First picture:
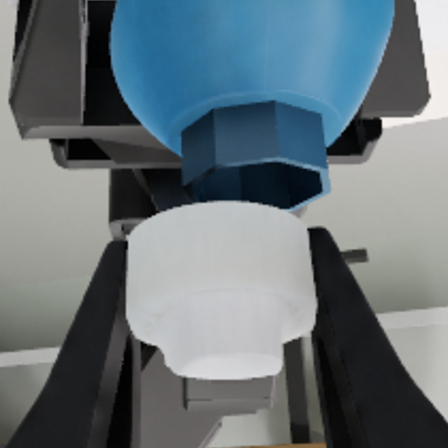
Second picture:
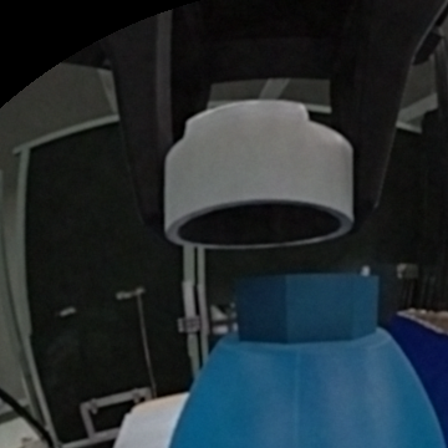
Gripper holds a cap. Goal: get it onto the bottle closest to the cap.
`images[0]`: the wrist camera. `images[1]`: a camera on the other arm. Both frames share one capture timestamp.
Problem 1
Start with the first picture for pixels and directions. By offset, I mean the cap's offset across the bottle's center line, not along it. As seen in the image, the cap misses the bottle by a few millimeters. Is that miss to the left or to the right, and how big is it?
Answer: To the left, 7.5 mm
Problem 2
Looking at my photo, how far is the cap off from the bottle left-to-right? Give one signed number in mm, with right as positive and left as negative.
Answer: -7.5 mm
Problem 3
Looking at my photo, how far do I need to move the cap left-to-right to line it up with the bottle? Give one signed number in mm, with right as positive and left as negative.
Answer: +7.5 mm
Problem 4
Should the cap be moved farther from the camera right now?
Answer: No
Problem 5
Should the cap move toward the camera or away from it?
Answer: toward
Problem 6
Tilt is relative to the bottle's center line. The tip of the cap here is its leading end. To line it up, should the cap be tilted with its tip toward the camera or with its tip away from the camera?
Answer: Tilt it 6.2° with its tip toward the camera.
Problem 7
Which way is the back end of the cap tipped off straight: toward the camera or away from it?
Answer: The back end is tipped toward the camera.
